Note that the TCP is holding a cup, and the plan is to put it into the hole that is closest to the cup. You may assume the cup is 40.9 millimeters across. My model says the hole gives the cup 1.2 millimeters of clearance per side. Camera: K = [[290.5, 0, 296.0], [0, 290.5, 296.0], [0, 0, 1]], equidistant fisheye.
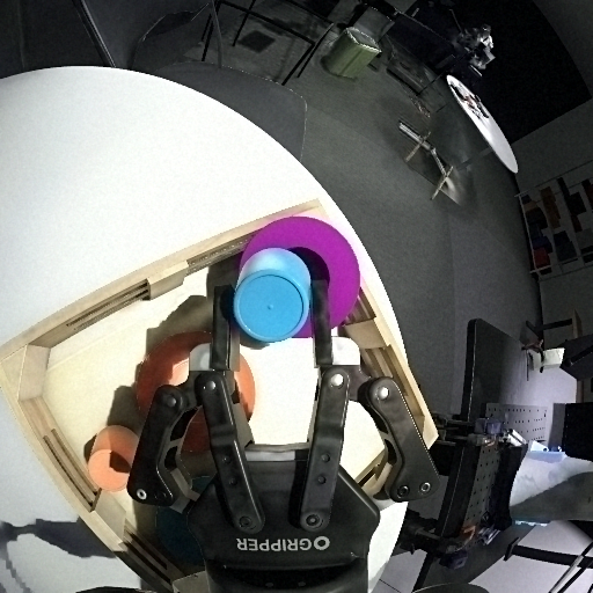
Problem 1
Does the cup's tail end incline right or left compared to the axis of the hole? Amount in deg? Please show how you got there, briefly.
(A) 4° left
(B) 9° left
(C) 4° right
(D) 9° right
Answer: Leading end at (274, 283)
50 mm back along its center line: (270, 305)
If it were straight, that would be at (251, 298)
The difference has a component of 19.1 px right
At about 2.41 px/mm, that's 19.1 / 2.41 = 7.9 mm
Its tail end leans asin(7.9 / 50) = 9° that way, so its leading end points left
So: D

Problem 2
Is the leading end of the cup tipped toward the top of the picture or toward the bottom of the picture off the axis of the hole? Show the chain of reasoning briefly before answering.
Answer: Leading end at (274, 283)
50 mm back along its center line: (270, 305)
If it were straight, that would be at (251, 298)
The difference has a component of 6.4 px toward the bottom of the picture
At about 2.44 px/mm, that's 6.4 / 2.44 = 2.6 mm
Its tail end leans asin(2.6 / 50) = 3° that way, so its leading end points toward the top of the picture
So: Up

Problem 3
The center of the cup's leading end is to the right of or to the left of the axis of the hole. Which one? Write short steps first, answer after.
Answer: Leading end at (274, 283), hole at (297, 278)
Gap along the axis ≈ 33.6 mm
Pushed straight in, it lands at (284, 277)
Its miss has a component of 13.3 px left
Scale that way ≈ 1.45 px/mm
Offset = 13.3 / 1.45 = 9.2 mm
So: Left

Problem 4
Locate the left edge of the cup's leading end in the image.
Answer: (239, 284)

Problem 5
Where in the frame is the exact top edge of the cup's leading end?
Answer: (274, 247)

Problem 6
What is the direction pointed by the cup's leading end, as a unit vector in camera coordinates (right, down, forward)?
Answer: [-0.04, -0.22, 0.98]

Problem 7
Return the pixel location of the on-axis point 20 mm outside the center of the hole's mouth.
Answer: (293, 282)

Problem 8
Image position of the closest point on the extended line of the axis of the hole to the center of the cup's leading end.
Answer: (290, 284)
